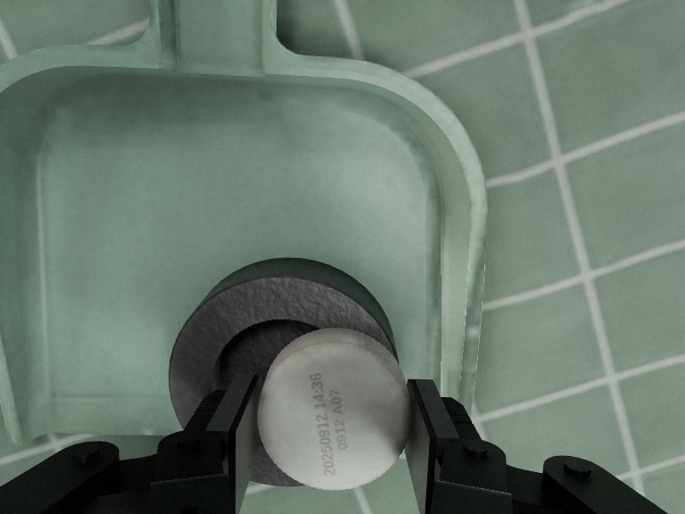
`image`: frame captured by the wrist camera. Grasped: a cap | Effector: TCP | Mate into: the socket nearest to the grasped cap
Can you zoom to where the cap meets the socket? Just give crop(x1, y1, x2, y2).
crop(130, 120, 520, 510)
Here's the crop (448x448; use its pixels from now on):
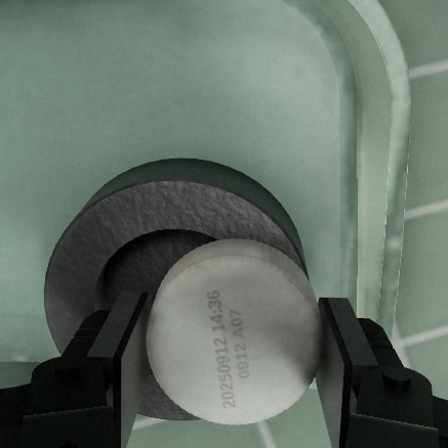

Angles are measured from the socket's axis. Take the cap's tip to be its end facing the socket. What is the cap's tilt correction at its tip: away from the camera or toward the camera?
The tip needs 6° toward the camera.

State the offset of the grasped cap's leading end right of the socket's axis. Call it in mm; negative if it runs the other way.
15.1
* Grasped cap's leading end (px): (235, 317)
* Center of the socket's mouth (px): (177, 306)
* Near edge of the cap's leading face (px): (247, 238)
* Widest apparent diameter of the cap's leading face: 165 px
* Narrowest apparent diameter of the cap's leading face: 155 px
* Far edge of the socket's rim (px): (167, 379)
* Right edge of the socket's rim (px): (259, 318)
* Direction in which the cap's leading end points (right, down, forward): [0.01, -0.15, 0.99]
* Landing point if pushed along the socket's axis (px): (236, 311)
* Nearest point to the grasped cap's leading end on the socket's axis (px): (175, 312)
